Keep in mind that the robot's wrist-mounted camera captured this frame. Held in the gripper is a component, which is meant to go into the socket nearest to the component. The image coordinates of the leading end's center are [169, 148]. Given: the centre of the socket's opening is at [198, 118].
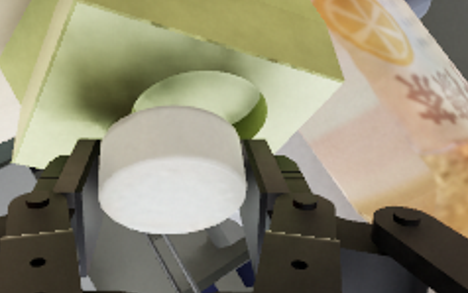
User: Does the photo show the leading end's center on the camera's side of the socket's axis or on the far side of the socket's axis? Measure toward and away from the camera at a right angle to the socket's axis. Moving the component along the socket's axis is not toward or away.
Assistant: Camera's side
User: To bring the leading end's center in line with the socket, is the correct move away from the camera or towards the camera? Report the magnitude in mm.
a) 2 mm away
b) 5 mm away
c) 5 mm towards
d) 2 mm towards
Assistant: a
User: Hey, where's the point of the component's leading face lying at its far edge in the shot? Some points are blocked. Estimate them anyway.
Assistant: [174, 186]
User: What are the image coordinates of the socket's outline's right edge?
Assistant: [267, 113]
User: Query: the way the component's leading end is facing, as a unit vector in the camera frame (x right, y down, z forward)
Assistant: [-0.03, -0.78, 0.62]
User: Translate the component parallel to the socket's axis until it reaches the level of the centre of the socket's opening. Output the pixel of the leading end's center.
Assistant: [168, 117]
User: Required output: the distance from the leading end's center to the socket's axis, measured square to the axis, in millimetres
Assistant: 9 mm
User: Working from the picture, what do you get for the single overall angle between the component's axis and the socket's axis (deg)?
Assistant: 1 degree
